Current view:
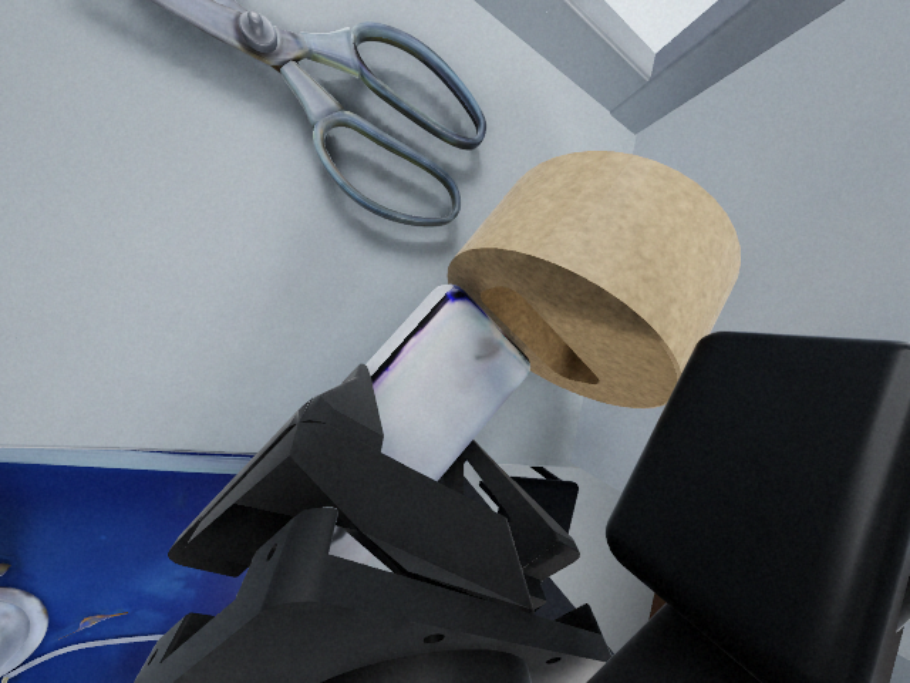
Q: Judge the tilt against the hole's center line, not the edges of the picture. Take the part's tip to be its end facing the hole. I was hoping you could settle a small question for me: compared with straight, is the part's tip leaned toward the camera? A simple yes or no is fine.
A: Yes
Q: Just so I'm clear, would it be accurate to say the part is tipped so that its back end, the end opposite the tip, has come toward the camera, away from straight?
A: No
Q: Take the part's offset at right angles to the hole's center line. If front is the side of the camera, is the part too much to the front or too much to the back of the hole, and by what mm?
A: Too much to the back, 14 mm.
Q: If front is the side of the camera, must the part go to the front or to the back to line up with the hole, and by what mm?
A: To the front, 14 mm.
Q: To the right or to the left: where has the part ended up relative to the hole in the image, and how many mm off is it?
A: To the left, 26 mm
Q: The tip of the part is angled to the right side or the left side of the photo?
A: It is angled to the right side.
